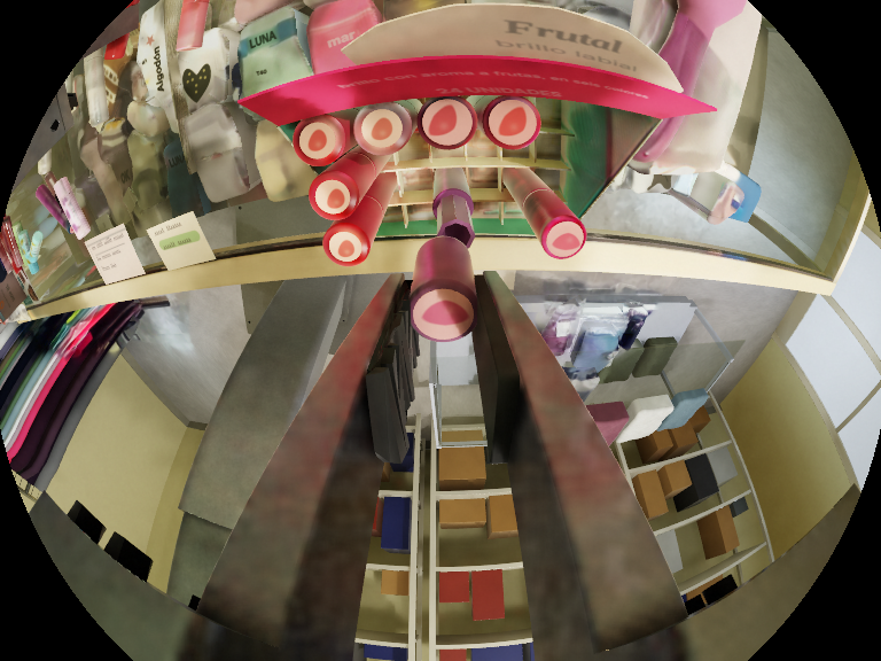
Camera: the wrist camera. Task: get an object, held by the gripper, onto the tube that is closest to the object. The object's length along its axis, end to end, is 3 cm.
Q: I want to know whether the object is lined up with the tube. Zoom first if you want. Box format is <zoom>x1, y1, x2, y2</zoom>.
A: <zoom>400, 210, 560, 370</zoom>
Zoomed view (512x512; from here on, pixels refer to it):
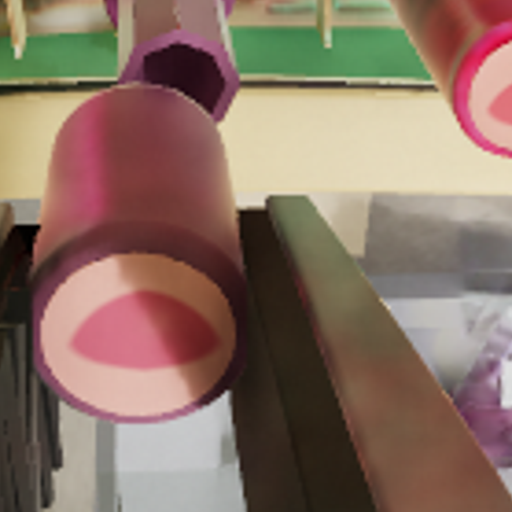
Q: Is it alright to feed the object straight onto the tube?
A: Not yet. Tilt the object's tail end 6° away from the camera, pivoting on its leading end. Shift the object 5 mm right and 3 mm towards the camera. Then slide it straight on.
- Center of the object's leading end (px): (138, 164)
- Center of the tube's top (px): (179, 84)
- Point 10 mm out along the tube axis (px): (183, 129)
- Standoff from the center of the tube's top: 12 mm
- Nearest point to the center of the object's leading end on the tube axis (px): (184, 138)
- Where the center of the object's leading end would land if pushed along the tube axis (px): (137, 108)
